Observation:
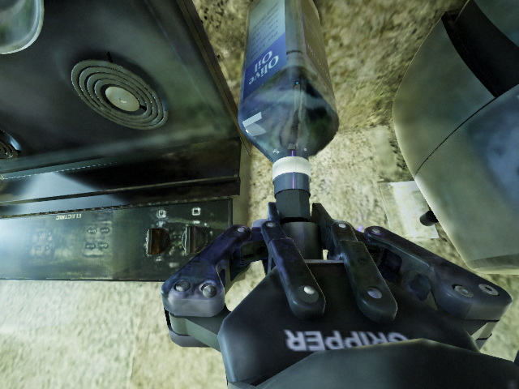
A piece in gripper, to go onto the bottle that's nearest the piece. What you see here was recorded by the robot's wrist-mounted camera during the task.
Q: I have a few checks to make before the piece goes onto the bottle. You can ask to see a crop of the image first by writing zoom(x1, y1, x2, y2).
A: zoom(250, 200, 350, 300)
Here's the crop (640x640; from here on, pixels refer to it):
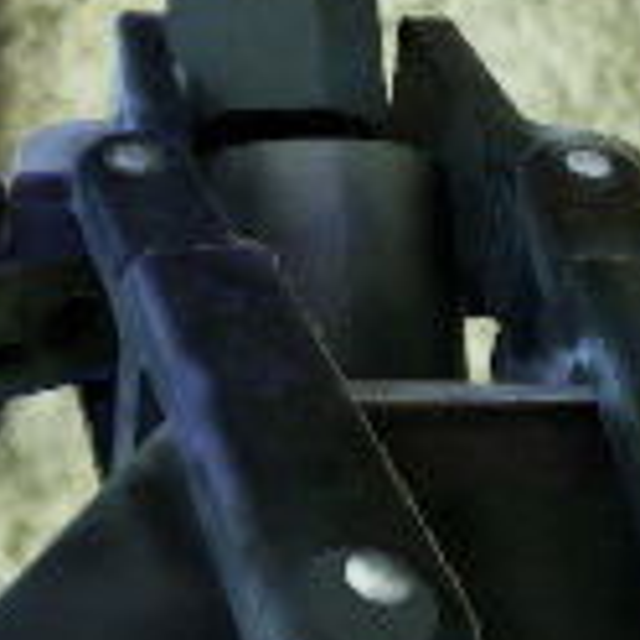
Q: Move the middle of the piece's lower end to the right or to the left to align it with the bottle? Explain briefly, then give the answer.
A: Leading end at (308, 177), bottle at (279, 141)
Gap along the axis ≈ 3.5 mm
Pushed straight on, it lands at (306, 149)
Its miss has a component of 27.1 px to the right
Scale that way ≈ 8.53 px/mm
Offset = 27.1 / 8.53 = 3.2 mm
So: Left
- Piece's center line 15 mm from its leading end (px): (316, 307)
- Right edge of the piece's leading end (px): (449, 174)
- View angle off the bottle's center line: 73°
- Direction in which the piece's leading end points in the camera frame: [0.02, -0.91, 0.42]
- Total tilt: 0°
